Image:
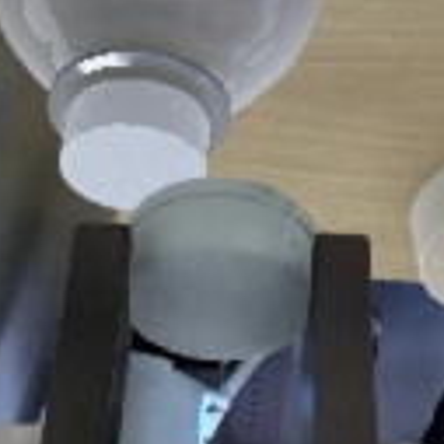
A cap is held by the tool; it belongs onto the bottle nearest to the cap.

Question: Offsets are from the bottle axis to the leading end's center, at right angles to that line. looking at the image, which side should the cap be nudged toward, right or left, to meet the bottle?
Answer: left
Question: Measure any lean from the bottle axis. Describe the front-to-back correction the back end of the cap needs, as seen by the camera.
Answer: Leaning away from the camera
